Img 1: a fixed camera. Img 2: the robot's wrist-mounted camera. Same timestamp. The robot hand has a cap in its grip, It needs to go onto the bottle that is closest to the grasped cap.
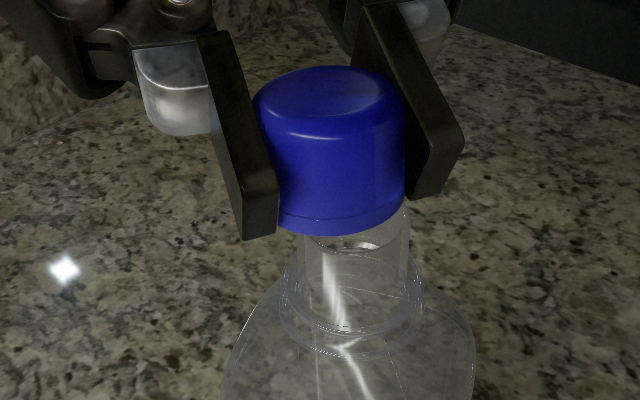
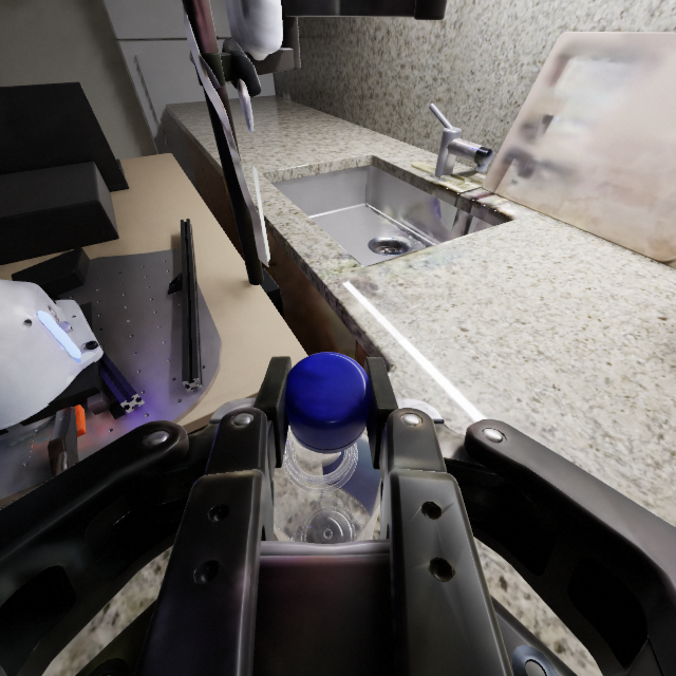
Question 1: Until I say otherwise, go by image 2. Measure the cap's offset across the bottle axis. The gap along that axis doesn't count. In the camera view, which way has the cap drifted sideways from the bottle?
To the right
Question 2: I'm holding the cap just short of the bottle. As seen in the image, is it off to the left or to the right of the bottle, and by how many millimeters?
To the right, 4.8 mm
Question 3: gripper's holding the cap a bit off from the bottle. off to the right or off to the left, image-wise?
to the right
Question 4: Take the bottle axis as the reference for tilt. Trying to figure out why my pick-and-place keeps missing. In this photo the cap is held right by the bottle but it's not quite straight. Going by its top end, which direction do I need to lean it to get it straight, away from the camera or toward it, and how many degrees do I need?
Away from the camera, 5°
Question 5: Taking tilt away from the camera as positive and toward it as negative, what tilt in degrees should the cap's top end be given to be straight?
+5°
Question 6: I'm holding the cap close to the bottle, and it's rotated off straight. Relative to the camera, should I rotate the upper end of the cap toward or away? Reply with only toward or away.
away
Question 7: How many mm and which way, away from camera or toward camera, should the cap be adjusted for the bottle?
0.7 mm away from the camera.
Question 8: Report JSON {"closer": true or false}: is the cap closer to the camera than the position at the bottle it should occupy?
{"closer": true}
